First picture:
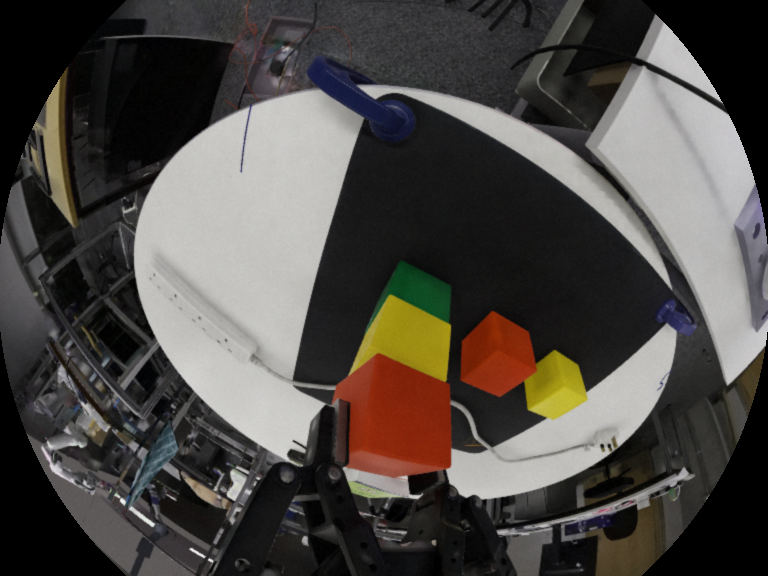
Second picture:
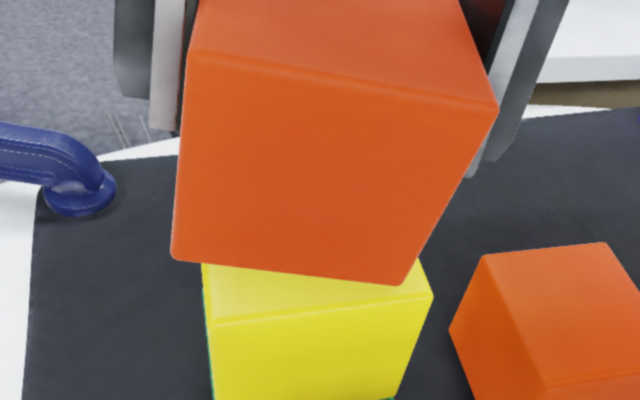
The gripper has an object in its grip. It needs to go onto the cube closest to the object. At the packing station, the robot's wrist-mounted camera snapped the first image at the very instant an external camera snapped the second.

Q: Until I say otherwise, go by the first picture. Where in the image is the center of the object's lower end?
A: x=390, y=385
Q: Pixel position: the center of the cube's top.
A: x=391, y=385
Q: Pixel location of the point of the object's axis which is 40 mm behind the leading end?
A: x=383, y=450
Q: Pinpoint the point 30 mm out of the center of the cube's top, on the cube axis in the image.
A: x=380, y=427
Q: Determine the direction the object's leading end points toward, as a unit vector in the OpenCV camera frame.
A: [0.11, -0.65, 0.75]
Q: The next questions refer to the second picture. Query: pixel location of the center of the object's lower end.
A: x=290, y=192
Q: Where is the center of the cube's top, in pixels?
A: x=304, y=223
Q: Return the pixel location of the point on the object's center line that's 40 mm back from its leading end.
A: x=331, y=48
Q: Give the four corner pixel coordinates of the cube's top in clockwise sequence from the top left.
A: x=191, y=161, x=375, y=146, x=437, y=296, x=207, y=328
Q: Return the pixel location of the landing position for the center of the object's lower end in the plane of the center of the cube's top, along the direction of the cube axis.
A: x=289, y=205
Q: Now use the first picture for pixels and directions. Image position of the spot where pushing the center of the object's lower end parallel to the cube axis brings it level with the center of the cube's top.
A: x=392, y=379
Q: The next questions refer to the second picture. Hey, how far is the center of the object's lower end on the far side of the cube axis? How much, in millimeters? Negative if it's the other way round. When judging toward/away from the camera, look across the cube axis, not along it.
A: +5.6
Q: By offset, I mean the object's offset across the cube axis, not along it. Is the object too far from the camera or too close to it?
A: Too far from the camera, by 5.6 mm.
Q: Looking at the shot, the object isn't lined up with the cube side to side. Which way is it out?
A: Left
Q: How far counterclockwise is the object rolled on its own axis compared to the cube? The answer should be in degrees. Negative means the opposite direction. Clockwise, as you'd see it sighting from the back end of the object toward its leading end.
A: -11
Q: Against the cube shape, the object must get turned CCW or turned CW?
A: CCW
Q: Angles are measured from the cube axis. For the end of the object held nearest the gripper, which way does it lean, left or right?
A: right
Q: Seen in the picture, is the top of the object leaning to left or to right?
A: right
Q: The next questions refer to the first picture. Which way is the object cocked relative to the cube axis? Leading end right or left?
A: left
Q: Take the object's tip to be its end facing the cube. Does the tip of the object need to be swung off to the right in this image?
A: Yes.
